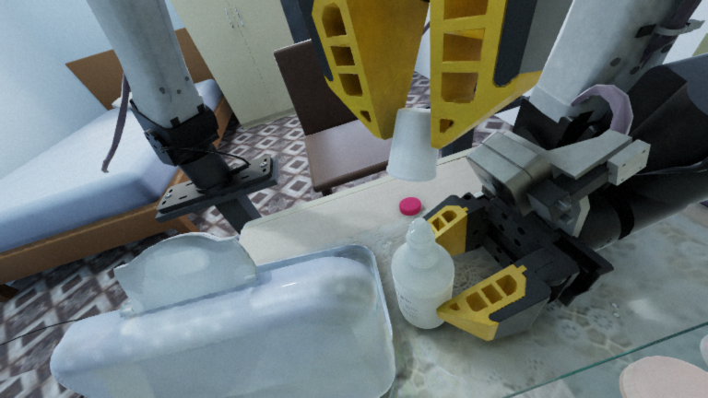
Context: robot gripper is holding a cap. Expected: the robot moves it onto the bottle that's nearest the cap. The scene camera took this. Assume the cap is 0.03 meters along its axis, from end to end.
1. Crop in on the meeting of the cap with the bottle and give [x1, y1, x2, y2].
[320, 100, 490, 270]
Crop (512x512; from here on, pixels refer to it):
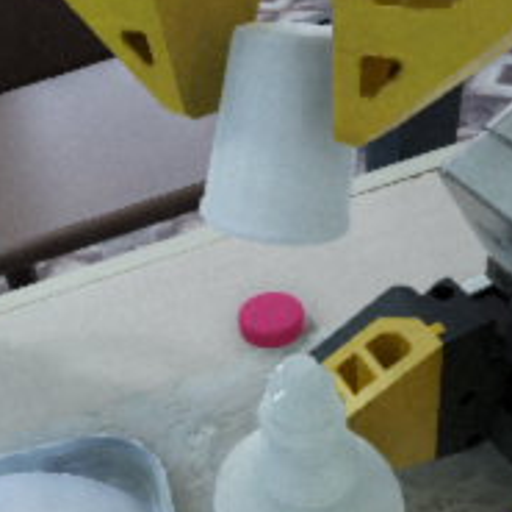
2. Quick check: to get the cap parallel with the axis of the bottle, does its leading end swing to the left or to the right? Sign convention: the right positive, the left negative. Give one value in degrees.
12
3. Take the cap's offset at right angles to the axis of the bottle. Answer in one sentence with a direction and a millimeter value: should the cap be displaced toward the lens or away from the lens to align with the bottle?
It should be displaced 2 mm toward the lens.
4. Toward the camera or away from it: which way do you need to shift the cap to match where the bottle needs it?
Toward
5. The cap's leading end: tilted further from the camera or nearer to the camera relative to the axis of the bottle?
nearer
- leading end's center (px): [272, 219]
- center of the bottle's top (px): [299, 362]
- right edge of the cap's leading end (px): [348, 227]
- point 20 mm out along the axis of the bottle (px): [294, 288]
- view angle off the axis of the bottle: 41°
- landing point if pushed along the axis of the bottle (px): [283, 354]
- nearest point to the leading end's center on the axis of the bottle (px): [291, 226]
